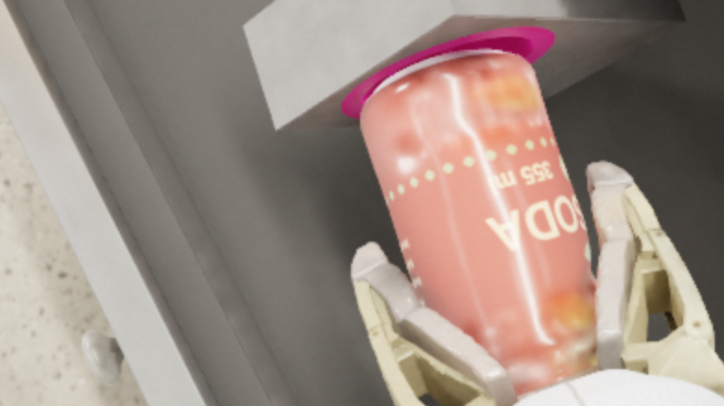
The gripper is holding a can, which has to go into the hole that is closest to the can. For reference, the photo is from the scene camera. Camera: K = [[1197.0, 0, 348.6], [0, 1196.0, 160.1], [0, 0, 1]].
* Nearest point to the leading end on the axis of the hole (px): (448, 75)
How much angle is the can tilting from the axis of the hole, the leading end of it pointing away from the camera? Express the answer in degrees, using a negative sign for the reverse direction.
0
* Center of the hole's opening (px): (448, 74)
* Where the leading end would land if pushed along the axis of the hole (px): (438, 73)
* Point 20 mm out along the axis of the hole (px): (465, 124)
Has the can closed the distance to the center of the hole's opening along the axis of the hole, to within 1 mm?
Yes
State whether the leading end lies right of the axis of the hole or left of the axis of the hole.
Left
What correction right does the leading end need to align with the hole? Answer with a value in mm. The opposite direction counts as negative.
3.2
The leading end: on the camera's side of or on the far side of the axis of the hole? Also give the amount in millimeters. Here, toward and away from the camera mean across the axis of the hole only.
Can't tell exactly from this view: probably between 16.0 mm to the camera's side and 4.0 mm to the camera's side. A closer look or another angle would help.
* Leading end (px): (438, 74)
